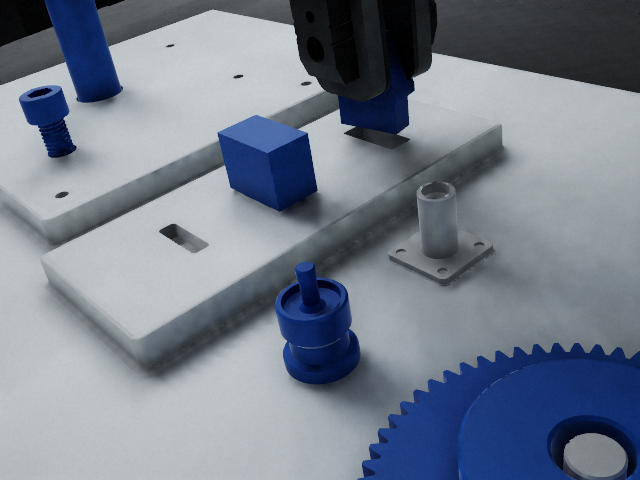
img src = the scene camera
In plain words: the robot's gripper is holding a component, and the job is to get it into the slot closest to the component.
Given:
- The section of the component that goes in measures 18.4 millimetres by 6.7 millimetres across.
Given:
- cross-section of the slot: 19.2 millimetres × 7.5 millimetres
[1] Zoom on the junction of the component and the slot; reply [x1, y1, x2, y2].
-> [330, 90, 450, 210]
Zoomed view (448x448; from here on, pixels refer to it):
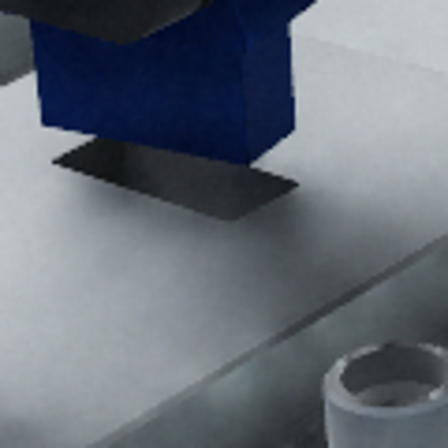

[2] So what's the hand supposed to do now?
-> Roll the component 10° clockwise, as seen from its top. Then push it straight in.

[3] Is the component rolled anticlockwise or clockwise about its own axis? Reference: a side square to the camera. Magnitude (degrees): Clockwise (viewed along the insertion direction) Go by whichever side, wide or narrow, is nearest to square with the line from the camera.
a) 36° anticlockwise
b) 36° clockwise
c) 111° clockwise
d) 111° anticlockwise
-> b

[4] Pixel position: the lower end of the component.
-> (166, 127)

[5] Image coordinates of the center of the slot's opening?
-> (173, 170)

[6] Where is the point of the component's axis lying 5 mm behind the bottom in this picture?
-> (161, 64)

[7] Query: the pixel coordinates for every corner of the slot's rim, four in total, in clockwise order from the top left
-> (49, 162), (118, 125), (302, 179), (233, 219)

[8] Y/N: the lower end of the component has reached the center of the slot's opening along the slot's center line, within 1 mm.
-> No

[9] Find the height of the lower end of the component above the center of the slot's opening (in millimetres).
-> 3.7 mm

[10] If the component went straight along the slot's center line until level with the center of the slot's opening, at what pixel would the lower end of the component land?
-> (172, 172)

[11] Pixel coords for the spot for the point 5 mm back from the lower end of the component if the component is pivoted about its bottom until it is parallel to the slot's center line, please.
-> (159, 64)
